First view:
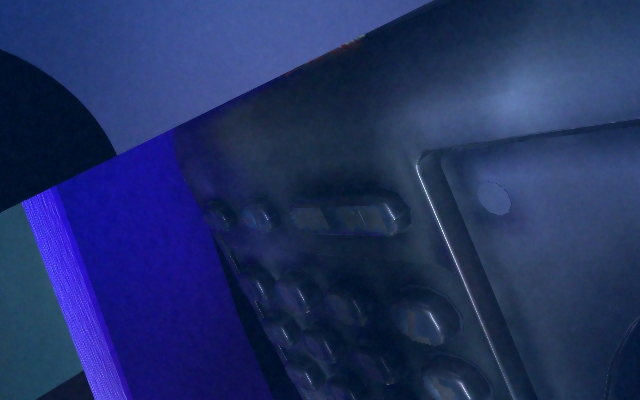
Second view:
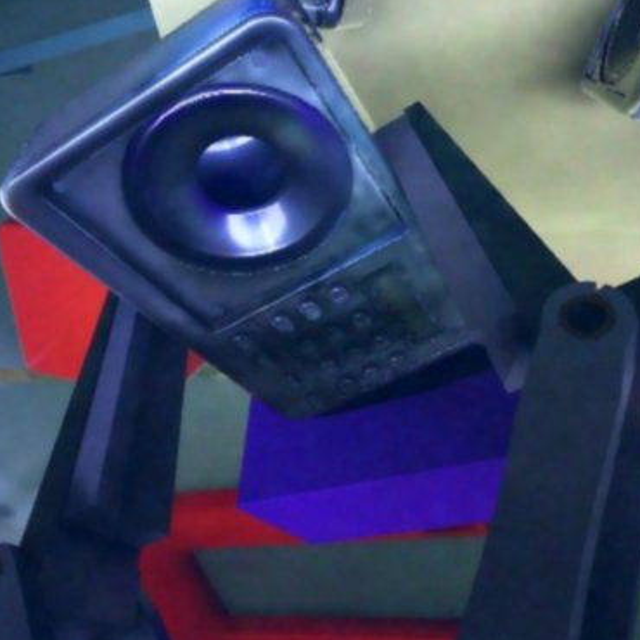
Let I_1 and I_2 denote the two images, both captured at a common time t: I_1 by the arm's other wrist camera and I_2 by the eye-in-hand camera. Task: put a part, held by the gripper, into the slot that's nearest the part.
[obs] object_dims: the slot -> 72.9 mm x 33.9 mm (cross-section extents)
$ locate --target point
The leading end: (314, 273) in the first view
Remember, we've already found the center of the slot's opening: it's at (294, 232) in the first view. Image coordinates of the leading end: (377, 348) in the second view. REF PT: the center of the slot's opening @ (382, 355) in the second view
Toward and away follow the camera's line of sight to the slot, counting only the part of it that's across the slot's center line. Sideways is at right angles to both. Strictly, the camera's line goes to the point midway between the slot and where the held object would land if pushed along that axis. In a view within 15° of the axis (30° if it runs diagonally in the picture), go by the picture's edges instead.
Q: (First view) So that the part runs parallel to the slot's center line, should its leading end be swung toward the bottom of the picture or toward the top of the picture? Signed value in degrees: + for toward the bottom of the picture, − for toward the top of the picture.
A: 0.3
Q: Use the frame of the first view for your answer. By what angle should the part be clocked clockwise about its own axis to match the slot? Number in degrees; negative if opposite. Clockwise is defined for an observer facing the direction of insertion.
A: 11.1
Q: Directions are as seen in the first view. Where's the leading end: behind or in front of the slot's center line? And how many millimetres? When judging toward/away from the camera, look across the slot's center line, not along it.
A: 4.0 mm in front
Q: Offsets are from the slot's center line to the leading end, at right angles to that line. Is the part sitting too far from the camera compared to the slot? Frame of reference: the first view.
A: No
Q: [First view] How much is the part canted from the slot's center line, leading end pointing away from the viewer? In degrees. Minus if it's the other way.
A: -0.9
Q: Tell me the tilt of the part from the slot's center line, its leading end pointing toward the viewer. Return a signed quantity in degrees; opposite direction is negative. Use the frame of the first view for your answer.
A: 0.9
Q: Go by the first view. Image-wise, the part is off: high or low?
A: Low
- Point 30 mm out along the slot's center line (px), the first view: (389, 234)
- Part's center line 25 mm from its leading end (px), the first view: (411, 286)
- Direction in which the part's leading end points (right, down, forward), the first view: [-0.55, 0.03, 0.83]
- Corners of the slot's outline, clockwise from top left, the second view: (298, 340), (473, 285), (496, 376), (292, 424)
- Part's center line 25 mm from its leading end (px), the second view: (340, 306)
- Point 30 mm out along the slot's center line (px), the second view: (340, 311)
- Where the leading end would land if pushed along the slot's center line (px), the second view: (397, 369)
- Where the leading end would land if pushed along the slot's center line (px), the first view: (274, 268)
